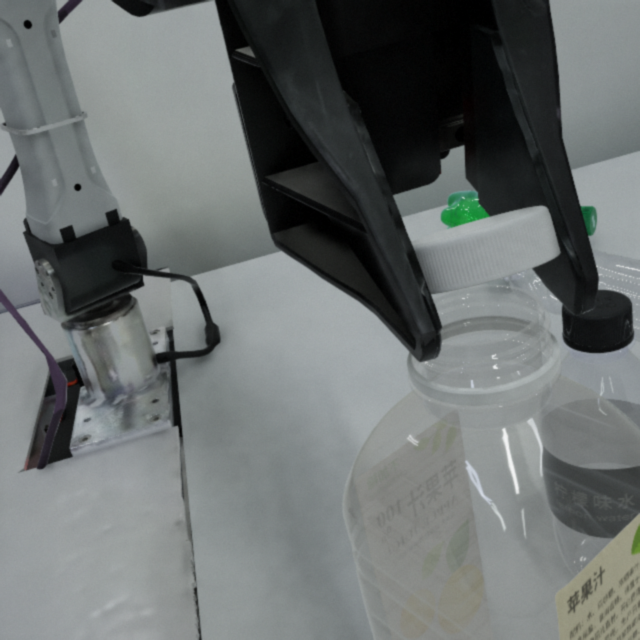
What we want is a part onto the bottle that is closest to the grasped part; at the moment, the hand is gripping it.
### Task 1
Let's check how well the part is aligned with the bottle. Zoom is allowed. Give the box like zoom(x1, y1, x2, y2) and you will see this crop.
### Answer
zoom(360, 170, 620, 430)
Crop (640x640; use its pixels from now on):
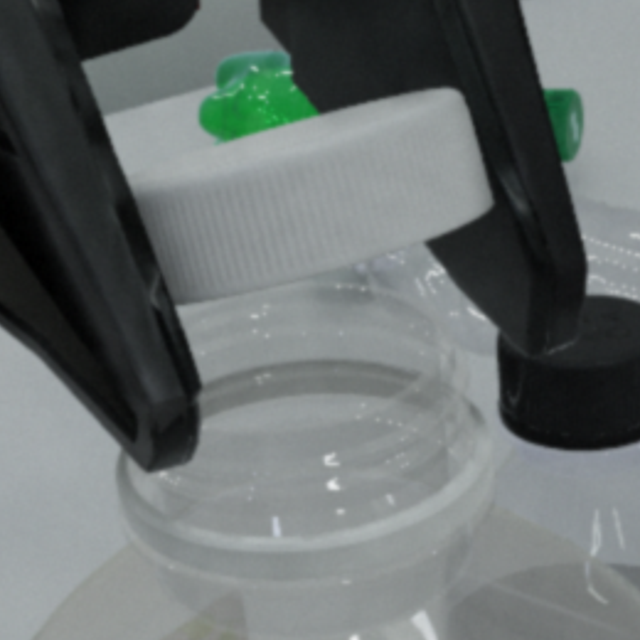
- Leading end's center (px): (304, 252)
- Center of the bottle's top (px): (285, 351)
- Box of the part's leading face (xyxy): [125, 198, 493, 309]
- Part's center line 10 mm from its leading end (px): (279, 161)
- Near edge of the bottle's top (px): (293, 431)
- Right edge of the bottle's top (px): (454, 330)
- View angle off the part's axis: 82.7 degrees
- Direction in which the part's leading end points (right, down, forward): [0.29, 0.95, 0.13]
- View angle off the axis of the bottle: 63.0 degrees
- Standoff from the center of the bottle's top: 10.7 mm
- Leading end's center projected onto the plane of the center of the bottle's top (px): (315, 342)
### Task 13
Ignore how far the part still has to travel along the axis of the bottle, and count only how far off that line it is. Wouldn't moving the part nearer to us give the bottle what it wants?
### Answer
Yes
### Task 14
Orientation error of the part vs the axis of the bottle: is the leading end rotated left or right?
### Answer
Right
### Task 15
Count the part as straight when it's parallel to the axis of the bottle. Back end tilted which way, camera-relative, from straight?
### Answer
Away from the camera.
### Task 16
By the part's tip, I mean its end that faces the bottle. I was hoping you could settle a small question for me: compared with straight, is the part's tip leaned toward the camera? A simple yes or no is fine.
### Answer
Yes
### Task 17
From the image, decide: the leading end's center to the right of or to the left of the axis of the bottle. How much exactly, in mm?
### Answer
3.3 mm right
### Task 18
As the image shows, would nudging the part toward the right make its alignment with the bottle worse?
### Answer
Yes
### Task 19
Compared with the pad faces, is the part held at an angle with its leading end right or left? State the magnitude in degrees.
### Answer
0.3 degrees right
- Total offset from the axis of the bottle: 3.5 mm
